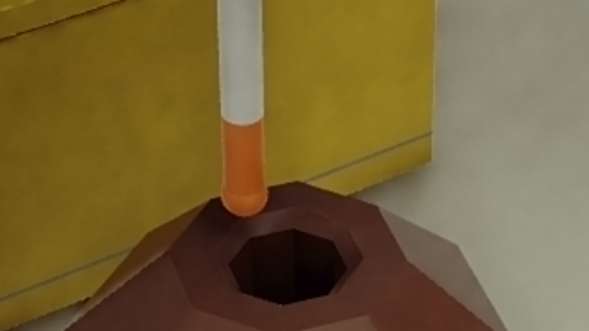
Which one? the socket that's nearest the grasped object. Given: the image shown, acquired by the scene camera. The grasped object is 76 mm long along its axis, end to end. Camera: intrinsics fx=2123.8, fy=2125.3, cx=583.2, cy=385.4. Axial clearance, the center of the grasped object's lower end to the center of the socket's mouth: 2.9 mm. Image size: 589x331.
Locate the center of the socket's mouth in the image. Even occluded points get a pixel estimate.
(287, 255)

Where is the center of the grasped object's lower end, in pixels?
(244, 211)

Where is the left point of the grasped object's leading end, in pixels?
(223, 211)

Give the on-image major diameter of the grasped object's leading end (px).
43

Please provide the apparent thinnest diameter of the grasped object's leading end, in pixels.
26

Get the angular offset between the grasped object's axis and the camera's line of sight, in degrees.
52

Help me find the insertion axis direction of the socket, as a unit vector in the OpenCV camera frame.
[-0.07, 0.72, 0.69]

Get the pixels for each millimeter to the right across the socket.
10.1

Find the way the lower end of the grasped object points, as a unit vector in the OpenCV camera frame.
[-0.09, 0.73, 0.67]

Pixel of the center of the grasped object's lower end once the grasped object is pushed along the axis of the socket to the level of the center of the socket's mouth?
(246, 233)

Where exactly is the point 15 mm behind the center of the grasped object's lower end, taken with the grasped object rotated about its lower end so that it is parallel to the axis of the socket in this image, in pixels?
(238, 88)

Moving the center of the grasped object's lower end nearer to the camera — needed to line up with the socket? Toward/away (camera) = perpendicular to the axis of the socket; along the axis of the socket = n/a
Yes

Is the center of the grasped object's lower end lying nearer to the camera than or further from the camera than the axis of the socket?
Further

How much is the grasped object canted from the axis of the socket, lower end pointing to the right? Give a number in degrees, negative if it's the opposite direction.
-1
